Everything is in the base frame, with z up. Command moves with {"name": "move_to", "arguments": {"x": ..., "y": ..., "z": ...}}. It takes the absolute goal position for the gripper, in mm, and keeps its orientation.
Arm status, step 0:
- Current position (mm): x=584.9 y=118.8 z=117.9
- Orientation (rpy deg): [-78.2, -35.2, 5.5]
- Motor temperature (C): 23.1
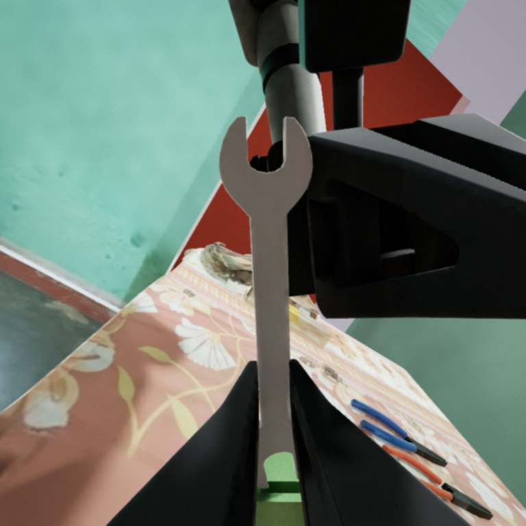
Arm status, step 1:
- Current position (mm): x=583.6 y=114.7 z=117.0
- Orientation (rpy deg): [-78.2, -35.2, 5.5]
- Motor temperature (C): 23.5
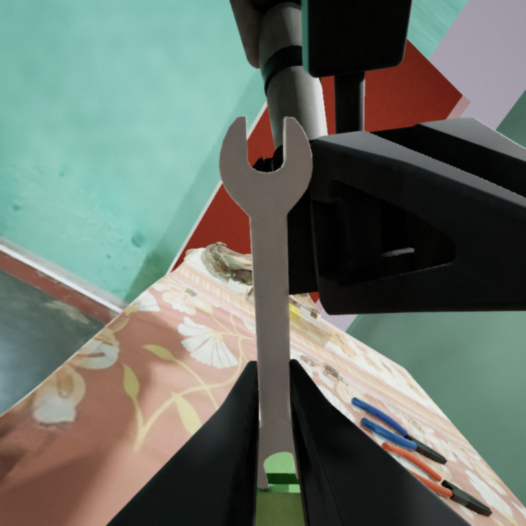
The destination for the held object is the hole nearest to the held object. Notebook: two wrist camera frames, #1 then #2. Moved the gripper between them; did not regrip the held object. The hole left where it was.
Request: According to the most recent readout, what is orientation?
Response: [-78.2, -35.2, 5.5]

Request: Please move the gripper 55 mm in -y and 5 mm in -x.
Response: {"name": "move_to", "arguments": {"x": 578.6, "y": 59.7, "z": 117.0}}
